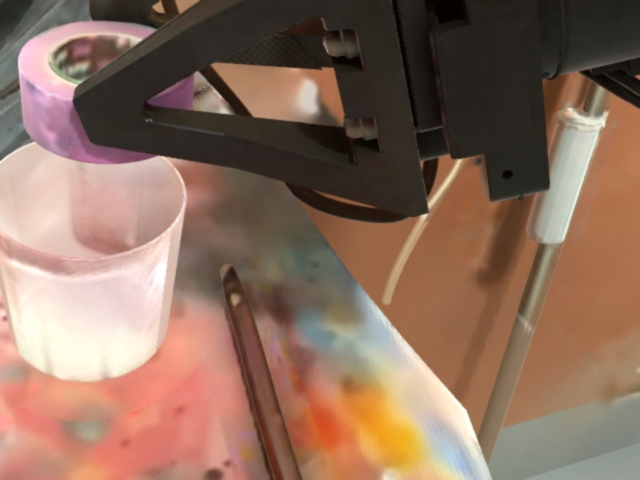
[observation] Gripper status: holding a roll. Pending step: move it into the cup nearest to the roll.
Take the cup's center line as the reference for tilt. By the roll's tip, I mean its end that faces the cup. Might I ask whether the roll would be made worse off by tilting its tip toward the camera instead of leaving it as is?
Yes
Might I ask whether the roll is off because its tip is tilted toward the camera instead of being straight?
Yes
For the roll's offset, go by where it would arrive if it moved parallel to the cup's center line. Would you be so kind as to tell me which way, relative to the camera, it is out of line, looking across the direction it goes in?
Toward the camera
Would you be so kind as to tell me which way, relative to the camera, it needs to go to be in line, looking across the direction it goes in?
Away from the camera
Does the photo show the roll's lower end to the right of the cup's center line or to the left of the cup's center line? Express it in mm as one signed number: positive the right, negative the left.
6.2
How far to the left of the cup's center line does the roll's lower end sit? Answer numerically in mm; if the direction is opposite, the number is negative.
-6.2
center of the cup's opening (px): (86, 191)
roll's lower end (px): (109, 117)
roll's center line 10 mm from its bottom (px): (108, 83)
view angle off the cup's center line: 51°
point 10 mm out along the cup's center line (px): (85, 163)
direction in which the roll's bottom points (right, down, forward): [-0.11, 0.78, 0.62]
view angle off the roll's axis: 58°
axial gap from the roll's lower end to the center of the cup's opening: 26.5 mm
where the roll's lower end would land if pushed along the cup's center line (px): (109, 197)
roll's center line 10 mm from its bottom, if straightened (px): (108, 85)
